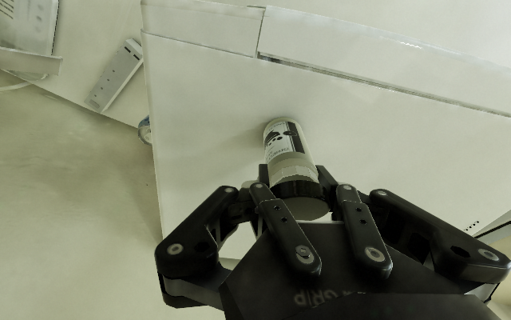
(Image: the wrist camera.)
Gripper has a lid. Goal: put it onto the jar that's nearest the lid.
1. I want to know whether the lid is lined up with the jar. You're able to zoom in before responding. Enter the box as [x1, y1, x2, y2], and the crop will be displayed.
[260, 140, 360, 240]
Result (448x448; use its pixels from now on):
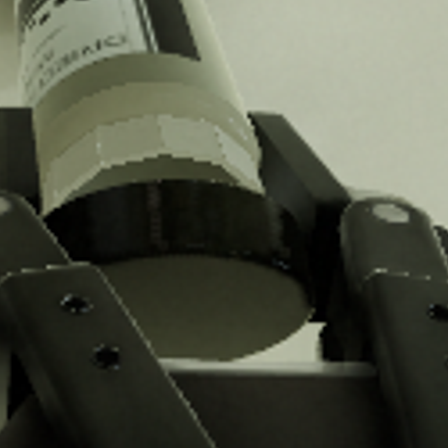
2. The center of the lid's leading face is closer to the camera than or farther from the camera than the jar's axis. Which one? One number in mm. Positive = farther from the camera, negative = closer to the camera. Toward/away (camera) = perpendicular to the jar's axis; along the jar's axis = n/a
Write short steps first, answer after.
Leading end at (158, 251), jar at (154, 234)
Gap along the axis ≈ 6.2 mm
Pushed straight on, it lands at (152, 223)
Its miss has a component of 11.2 px closer to the camera
Scale that way ≈ 4.11 px/mm
Offset = 11.2 / 4.11 = 2.7 mm
So: -2.7
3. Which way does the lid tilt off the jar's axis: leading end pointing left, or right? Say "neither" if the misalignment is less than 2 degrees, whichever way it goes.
right
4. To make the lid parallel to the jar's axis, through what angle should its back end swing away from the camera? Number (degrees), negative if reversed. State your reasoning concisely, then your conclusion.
If it were straight, the lid would be seen about 48° from end-on
It's seen about 63° from end-on
Its back end leans 63 - 48 = 15° farther from the camera, so its leading end points closer to the camera
So: -15
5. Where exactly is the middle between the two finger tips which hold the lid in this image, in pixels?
(130, 151)
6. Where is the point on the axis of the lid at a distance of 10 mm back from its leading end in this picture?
(165, 309)
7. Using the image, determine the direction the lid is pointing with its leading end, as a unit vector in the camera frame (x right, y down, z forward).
[0.02, -0.79, 0.61]
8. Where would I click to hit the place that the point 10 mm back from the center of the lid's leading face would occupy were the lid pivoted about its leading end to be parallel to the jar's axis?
(168, 299)
